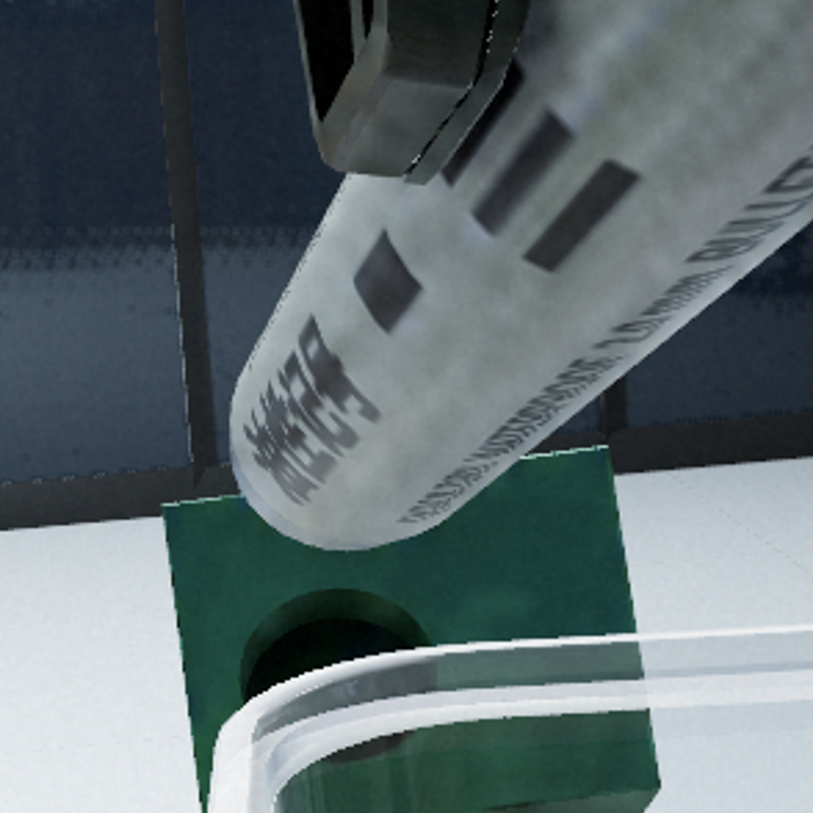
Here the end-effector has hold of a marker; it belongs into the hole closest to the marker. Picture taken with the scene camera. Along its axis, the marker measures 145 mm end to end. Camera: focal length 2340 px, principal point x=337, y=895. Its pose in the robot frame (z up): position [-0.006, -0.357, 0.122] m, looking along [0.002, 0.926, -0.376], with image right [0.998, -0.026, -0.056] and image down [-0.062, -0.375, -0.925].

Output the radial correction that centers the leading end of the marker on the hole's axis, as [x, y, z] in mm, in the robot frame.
[-0.9, -1.5, -2.7]

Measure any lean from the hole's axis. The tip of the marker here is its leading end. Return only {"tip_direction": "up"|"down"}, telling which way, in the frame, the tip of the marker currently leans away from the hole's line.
{"tip_direction": "up"}

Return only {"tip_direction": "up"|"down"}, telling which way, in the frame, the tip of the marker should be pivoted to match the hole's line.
{"tip_direction": "down"}

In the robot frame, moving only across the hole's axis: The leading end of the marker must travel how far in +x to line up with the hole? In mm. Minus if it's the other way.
-0.9

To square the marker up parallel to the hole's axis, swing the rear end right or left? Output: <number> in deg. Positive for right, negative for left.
-11

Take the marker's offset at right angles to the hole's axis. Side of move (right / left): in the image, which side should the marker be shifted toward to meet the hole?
Left

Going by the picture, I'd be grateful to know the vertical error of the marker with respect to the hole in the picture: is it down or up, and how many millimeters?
Up, 3.1 mm

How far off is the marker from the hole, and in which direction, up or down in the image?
3.1 mm up

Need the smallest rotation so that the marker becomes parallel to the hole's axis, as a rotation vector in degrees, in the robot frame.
[-7, -5, -9]

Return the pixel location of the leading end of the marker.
x=340, y=451

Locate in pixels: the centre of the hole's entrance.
x=338, y=674

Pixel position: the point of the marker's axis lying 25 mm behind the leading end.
x=419, y=357

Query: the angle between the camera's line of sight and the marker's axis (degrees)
16°

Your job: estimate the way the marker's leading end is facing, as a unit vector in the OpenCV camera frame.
[-0.18, 0.03, 0.98]

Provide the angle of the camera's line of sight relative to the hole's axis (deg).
13°

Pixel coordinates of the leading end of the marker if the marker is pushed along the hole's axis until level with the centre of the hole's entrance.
x=346, y=641
